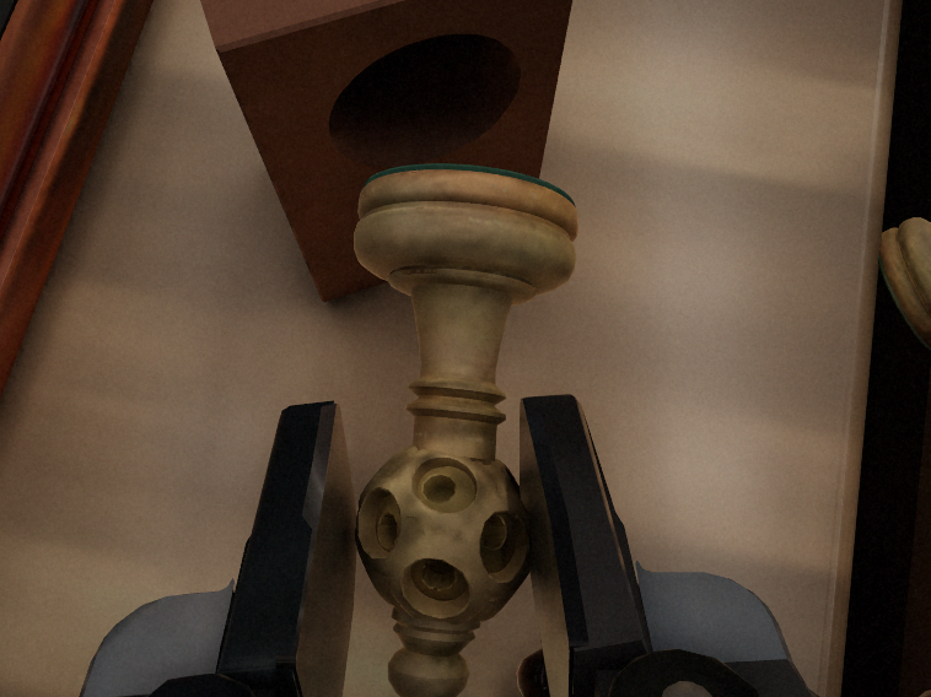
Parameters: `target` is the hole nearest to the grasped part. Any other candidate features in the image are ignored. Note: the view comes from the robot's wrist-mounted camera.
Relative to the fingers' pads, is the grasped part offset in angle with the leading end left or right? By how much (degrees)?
right, 8°
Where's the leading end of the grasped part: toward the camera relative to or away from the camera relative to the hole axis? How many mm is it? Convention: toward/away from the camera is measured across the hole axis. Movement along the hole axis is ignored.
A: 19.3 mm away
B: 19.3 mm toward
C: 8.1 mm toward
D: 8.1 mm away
C
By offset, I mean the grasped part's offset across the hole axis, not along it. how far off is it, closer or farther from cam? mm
closer, 8.1 mm
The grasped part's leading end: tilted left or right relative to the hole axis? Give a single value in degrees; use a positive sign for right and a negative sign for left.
+25
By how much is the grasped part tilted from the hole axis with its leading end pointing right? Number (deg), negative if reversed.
+25
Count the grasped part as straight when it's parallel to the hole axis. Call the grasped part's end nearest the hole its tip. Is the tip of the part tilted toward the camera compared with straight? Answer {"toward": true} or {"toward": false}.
{"toward": true}
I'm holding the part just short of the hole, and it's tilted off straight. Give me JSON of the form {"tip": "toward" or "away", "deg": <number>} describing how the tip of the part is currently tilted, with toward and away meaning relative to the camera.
{"tip": "toward", "deg": 7}
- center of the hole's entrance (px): (425, 107)
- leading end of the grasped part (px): (469, 199)
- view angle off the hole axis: 58°
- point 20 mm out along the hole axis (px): (471, 229)
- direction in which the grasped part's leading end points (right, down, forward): [0.08, -0.99, 0.12]
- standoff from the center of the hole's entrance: 19.7 mm
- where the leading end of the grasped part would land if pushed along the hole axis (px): (420, 73)
